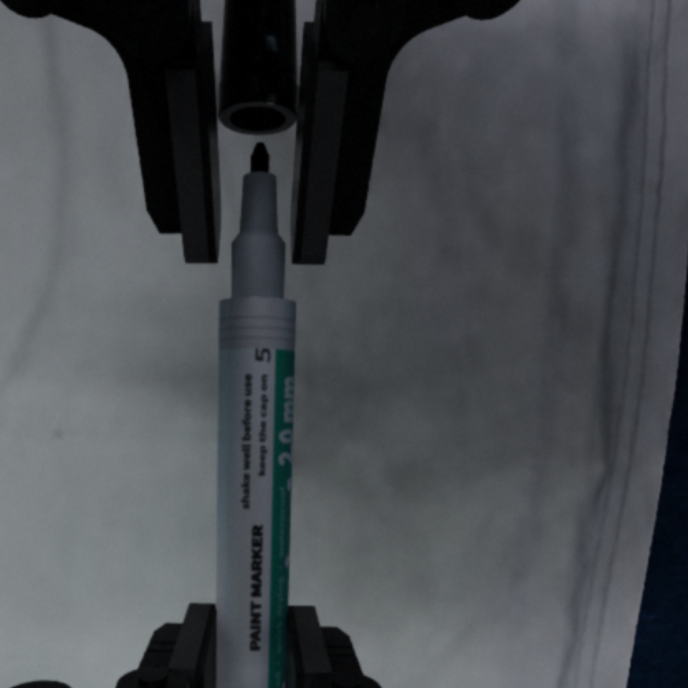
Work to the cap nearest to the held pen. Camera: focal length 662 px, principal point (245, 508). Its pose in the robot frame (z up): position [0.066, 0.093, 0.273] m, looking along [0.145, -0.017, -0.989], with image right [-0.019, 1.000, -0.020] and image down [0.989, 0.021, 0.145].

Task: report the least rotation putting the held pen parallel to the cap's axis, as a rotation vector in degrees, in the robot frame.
[0, 0, 0]
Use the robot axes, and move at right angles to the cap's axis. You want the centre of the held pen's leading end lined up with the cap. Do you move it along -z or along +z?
-z
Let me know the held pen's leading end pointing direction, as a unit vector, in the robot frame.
[-1.00, 0.00, 0.00]
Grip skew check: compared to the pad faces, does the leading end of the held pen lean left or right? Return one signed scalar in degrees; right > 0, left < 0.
0
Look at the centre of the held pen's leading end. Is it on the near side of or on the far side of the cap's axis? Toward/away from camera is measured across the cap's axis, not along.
Near side
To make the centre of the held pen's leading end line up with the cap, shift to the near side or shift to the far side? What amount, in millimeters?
Far side, 1.7 mm
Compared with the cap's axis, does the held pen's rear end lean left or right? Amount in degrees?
0°
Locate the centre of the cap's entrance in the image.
(257, 119)
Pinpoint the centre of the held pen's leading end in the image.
(260, 143)
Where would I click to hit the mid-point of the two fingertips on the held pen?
(251, 655)
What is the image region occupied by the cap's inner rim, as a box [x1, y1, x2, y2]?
[229, 106, 285, 131]
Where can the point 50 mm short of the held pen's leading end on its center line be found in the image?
(256, 391)
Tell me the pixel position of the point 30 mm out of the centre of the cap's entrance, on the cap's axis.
(254, 270)
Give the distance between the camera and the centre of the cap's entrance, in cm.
15.8 cm
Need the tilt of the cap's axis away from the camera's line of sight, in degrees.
68°
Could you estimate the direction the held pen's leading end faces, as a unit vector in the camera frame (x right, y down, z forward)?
[0.02, -0.99, -0.15]
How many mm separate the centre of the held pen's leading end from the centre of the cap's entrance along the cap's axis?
5.3 mm
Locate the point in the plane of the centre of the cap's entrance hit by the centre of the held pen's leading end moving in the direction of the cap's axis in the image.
(260, 115)
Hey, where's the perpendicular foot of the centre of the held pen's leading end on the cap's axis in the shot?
(257, 146)
